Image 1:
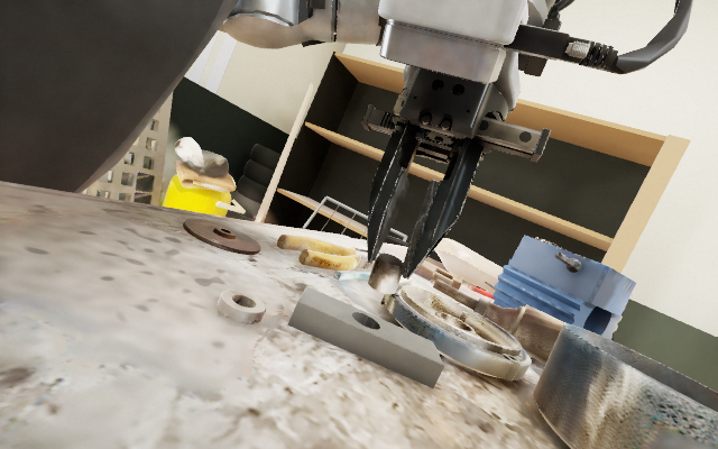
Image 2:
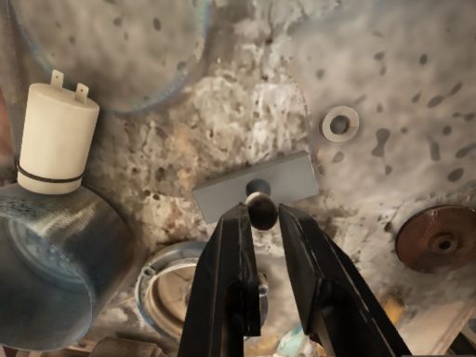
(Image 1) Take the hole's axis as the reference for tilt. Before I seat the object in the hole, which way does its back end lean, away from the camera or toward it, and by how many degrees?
Toward the camera, by 10 degrees.
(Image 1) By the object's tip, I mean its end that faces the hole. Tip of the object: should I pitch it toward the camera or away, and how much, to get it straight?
Toward, 10°
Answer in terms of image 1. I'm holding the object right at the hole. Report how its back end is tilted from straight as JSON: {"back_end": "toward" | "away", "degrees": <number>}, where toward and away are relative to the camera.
{"back_end": "toward", "degrees": 10}
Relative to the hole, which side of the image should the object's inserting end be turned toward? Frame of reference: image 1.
Left
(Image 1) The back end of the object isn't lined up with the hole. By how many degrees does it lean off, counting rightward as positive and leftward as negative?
-5°
